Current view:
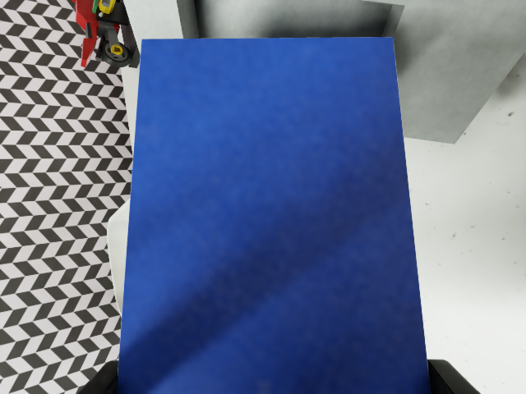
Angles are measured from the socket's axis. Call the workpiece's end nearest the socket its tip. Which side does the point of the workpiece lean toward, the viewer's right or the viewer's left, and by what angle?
The viewer's left, 12°

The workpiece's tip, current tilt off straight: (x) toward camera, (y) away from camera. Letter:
x

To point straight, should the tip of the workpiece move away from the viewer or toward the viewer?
away

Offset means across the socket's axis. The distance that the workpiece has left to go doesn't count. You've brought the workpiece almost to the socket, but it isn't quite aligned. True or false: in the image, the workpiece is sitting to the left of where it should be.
True

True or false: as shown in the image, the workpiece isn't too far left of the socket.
False
